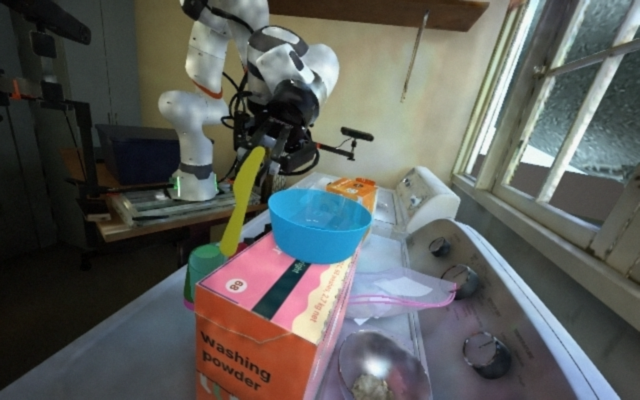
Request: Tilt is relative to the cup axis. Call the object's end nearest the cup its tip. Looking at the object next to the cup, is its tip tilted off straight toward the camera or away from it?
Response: Its tip is tilted off away from the camera.

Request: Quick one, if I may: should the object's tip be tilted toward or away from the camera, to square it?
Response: Toward

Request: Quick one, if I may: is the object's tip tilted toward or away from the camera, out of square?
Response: Away

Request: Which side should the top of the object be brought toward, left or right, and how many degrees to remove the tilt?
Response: Left, 9.1°

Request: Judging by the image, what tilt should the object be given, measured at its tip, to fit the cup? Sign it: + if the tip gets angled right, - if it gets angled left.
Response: 9.1°

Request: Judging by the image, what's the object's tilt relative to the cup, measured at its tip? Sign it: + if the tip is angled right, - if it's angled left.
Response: -9.1°

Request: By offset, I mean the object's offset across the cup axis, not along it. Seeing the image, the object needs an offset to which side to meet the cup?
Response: The left

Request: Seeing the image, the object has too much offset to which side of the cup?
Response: The right

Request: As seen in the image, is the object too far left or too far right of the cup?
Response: Too far right
